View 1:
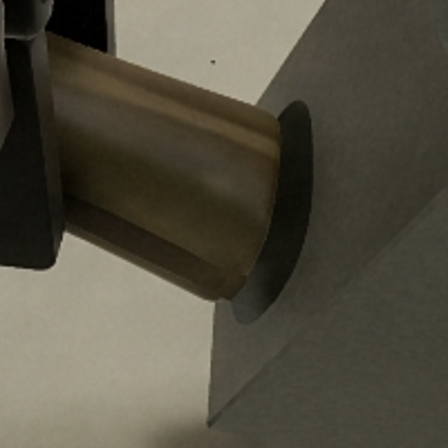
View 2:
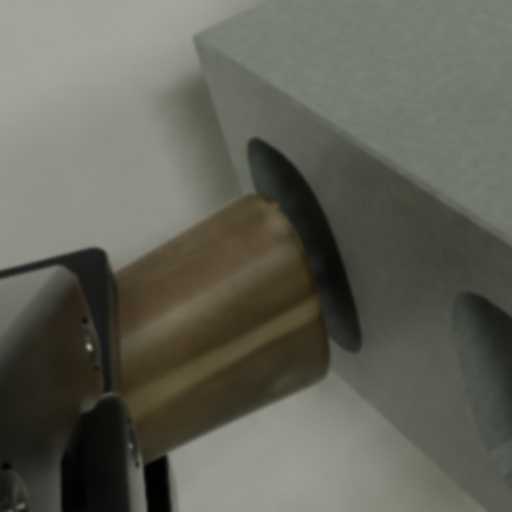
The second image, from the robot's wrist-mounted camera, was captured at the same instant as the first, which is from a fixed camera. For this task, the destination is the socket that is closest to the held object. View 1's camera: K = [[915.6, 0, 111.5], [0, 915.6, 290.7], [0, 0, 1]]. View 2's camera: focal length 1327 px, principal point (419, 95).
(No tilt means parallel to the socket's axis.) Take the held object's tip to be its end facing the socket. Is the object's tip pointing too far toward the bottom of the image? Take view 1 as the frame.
Yes
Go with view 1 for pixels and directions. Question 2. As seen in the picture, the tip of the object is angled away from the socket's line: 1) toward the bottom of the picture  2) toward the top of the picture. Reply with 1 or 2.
1
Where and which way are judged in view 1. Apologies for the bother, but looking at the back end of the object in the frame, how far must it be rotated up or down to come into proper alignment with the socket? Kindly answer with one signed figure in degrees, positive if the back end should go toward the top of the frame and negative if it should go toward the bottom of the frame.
-4°
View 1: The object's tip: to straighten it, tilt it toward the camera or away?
Away, by 2°.
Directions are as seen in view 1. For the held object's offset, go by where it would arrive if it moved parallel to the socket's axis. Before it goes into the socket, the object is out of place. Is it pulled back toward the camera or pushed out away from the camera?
Pulled back
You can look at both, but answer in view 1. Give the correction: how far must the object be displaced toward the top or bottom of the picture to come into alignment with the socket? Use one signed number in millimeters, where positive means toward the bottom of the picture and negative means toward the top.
-1 mm
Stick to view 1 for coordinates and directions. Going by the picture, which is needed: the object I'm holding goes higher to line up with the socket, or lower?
higher
